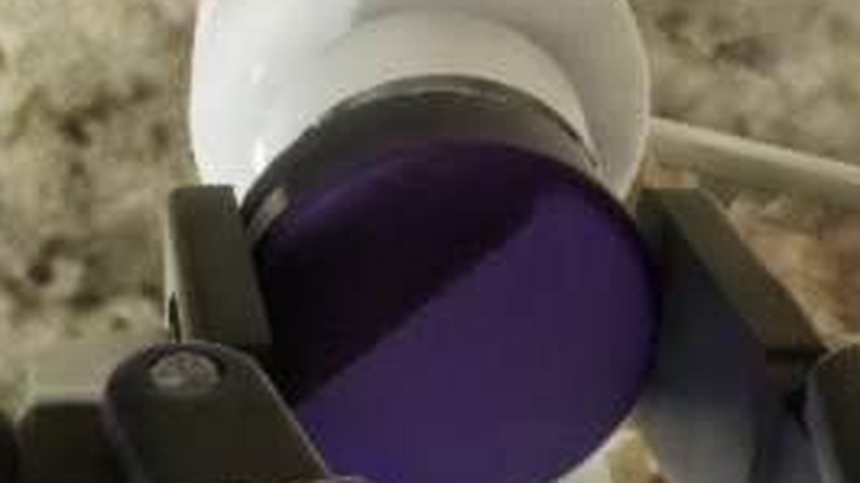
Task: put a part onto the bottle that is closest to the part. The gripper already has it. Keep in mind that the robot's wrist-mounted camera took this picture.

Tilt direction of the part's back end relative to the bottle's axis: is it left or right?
Right
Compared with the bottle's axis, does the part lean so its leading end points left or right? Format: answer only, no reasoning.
Left
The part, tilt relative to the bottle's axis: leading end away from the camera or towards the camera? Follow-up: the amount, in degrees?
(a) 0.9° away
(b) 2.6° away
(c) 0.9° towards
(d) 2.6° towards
b
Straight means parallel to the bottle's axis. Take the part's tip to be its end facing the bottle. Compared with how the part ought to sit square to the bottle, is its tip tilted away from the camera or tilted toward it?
Away from the camera
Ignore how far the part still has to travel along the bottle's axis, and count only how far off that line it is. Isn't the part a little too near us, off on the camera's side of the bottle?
No
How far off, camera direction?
2.8 mm too far from the camera.
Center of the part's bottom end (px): [417, 275]
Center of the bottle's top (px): [433, 228]
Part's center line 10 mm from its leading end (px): [439, 325]
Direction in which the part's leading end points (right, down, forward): [-0.05, -0.46, 0.89]
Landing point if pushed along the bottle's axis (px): [414, 254]
